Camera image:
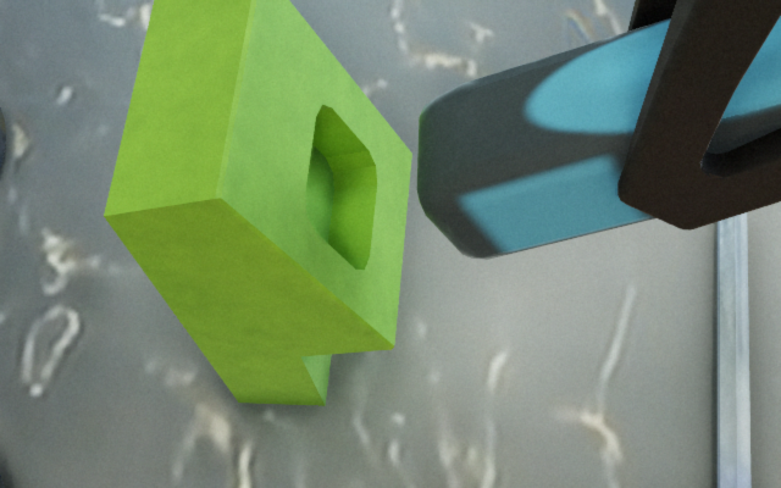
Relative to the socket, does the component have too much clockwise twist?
Yes.
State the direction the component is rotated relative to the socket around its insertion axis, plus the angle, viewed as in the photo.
clockwise, 4°
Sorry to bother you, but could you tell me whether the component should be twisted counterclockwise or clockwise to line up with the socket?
Counterclockwise
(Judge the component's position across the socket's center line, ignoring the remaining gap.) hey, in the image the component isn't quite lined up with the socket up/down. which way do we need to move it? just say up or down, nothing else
up
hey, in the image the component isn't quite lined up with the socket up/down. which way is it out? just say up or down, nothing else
down
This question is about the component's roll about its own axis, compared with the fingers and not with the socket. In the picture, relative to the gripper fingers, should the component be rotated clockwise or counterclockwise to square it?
It should be rotated clockwise.
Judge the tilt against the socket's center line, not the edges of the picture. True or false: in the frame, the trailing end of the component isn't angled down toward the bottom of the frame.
True
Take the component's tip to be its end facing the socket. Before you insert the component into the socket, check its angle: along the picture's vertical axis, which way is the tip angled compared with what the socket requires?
Down
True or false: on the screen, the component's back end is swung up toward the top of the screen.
True
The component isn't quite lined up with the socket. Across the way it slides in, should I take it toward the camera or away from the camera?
toward
